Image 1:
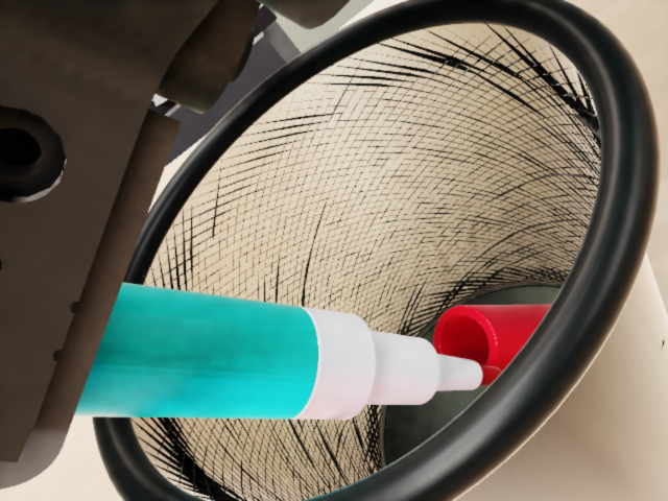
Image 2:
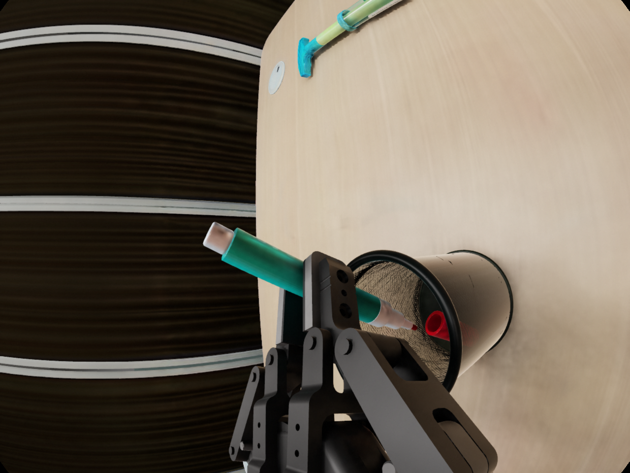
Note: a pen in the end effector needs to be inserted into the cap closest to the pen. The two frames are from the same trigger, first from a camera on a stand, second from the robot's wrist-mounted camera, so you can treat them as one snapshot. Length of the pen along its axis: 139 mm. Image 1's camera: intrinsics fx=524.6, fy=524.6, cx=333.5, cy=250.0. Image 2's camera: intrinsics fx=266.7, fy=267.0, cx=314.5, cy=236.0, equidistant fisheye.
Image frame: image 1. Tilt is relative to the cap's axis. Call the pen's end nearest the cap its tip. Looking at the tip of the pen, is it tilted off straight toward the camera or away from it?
Toward
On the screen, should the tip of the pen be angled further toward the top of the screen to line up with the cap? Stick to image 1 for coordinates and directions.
Yes
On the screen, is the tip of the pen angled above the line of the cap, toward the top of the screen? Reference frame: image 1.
No
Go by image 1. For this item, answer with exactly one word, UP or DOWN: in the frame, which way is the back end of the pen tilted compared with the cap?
UP
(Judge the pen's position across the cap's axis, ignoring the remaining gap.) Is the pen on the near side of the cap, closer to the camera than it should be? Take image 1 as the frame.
Yes
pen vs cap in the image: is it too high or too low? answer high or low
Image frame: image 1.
low
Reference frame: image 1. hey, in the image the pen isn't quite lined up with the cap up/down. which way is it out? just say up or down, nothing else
down
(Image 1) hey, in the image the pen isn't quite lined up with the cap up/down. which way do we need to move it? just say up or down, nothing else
up
